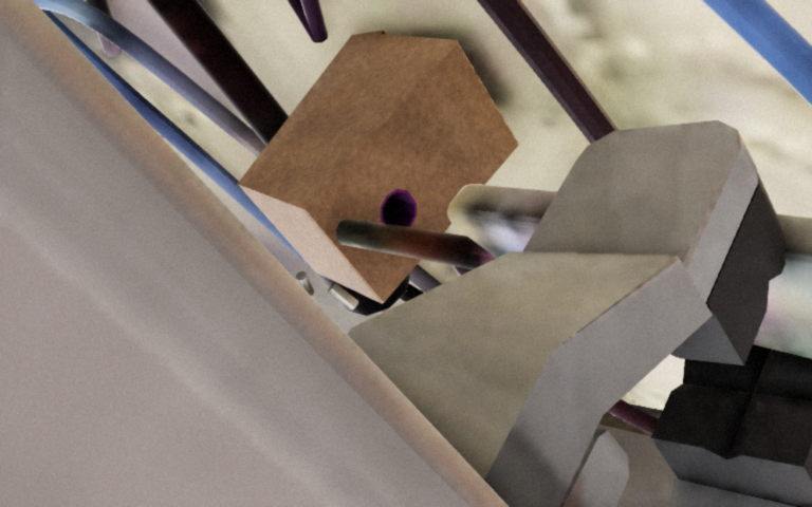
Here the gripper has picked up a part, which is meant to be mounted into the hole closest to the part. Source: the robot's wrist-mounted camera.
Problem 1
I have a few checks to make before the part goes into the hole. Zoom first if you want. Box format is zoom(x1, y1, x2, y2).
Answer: zoom(190, 130, 460, 400)
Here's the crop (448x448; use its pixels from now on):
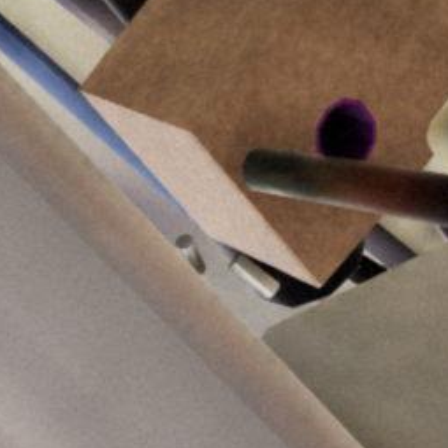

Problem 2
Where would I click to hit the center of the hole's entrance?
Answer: (346, 135)

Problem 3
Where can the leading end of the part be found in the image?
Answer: (259, 168)

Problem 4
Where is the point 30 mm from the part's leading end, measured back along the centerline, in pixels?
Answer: (429, 202)

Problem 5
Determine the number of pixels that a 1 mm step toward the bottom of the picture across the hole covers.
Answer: 8.3

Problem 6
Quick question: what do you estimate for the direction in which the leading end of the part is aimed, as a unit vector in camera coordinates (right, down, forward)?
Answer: [-0.60, -0.13, 0.79]

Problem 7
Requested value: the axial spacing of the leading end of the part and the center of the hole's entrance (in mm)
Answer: 3 mm

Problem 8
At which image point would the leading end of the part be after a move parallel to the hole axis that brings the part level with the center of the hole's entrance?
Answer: (243, 162)

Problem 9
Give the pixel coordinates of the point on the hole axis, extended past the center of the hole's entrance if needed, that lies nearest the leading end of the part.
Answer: (363, 141)

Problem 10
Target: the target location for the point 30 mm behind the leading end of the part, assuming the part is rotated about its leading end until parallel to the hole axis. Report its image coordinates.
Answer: (426, 233)

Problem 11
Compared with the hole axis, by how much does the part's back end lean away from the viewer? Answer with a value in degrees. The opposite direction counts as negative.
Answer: -2

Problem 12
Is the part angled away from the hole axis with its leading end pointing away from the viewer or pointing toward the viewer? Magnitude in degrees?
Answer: away, 2°

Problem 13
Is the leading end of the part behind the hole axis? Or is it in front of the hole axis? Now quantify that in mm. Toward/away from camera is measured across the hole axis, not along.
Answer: in front, 13 mm

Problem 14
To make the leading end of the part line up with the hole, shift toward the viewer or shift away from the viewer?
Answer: away

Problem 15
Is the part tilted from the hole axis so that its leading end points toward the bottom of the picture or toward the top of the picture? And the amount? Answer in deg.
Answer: down, 6°

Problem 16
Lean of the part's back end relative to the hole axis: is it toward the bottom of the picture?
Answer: no

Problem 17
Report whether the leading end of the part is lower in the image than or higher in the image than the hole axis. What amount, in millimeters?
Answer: lower, 7 mm

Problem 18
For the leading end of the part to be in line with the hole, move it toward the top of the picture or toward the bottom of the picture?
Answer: up
